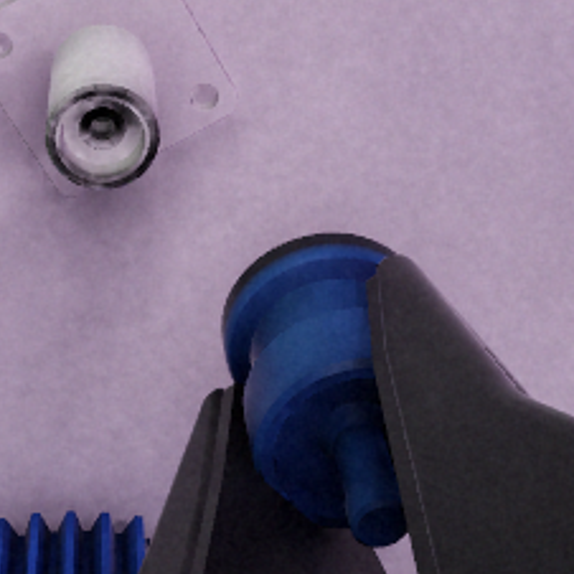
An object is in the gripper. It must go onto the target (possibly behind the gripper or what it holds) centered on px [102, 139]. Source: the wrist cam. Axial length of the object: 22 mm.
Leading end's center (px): [322, 317]
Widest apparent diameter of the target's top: 116 px
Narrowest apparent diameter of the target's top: 106 px
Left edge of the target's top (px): [44, 148]
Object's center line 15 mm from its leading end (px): [360, 451]
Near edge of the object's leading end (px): [312, 230]
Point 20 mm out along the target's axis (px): [103, 259]
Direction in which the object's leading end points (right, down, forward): [-0.16, -0.47, 0.87]
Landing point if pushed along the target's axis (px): [301, 241]
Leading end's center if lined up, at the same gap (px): [103, 208]
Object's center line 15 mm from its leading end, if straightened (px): [355, 434]
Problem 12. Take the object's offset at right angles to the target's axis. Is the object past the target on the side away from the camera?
Yes
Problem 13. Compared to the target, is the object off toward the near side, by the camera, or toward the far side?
Toward the far side, 10.9 mm.
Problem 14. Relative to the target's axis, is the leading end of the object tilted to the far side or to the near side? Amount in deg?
5° to the near side
